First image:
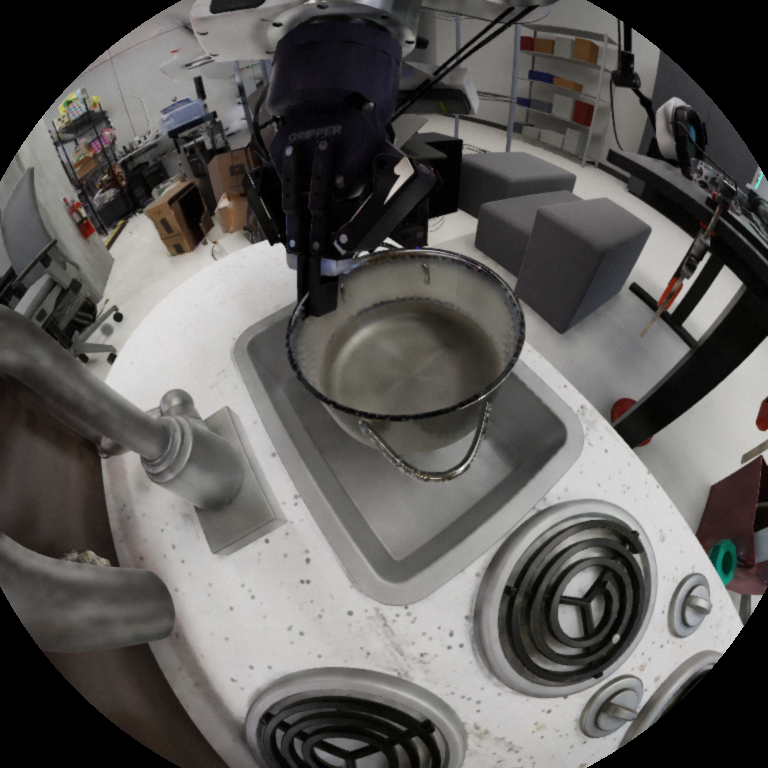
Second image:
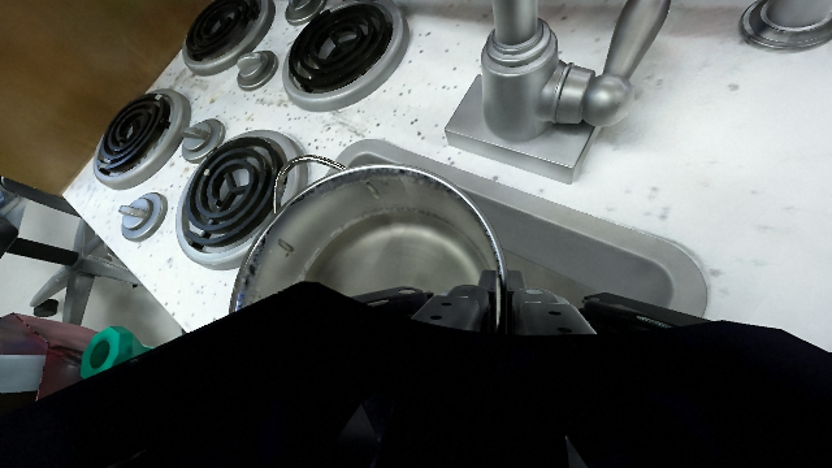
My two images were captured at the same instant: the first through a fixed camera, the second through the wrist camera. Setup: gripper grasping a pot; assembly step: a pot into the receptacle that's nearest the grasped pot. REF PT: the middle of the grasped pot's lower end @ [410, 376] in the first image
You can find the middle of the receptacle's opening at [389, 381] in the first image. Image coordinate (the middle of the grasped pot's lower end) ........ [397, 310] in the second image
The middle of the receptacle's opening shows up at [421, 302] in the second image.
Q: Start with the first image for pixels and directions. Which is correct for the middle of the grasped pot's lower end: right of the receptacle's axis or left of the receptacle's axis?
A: Right
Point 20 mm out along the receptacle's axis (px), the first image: [388, 365]
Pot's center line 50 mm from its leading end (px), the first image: [403, 325]
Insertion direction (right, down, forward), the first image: [0.06, 0.53, 0.85]
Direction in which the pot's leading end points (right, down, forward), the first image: [0.14, 0.54, 0.83]
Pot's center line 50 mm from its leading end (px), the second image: [366, 293]
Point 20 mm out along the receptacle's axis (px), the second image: [411, 296]
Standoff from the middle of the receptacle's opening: 6.8 mm
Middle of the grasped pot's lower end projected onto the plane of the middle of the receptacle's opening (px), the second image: [401, 312]
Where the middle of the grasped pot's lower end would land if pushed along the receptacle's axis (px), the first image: [409, 381]
